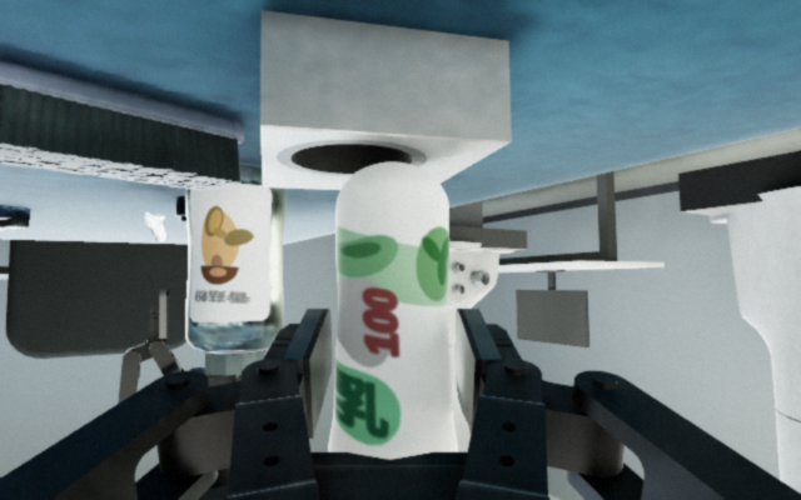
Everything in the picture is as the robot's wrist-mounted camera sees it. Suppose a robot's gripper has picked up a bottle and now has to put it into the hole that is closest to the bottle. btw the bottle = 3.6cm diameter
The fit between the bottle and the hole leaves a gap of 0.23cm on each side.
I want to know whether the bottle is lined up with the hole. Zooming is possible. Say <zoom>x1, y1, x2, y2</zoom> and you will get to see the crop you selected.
<zoom>170, 50, 620, 500</zoom>
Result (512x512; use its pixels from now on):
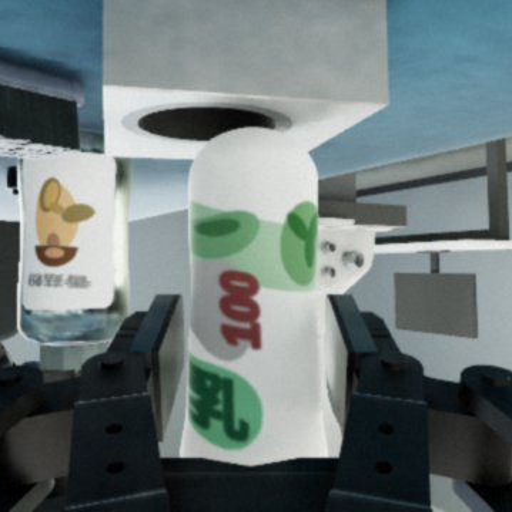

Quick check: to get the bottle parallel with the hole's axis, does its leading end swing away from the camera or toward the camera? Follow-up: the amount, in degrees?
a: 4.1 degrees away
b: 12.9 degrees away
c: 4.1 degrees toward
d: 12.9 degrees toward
d

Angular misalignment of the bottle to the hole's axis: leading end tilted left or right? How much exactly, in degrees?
right, 1.0 degrees

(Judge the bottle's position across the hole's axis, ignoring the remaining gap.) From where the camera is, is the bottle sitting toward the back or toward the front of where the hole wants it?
front

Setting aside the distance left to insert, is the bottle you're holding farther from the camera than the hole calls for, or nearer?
Nearer
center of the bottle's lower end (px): (253, 140)
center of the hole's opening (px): (207, 125)
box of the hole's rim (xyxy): [137, 106, 276, 140]
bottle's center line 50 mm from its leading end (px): (253, 314)
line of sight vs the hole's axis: 76.1 degrees
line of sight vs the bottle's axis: 64.6 degrees
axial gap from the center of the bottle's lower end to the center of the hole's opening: 5.4 mm
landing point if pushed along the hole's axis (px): (253, 122)
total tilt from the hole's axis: 12.9 degrees
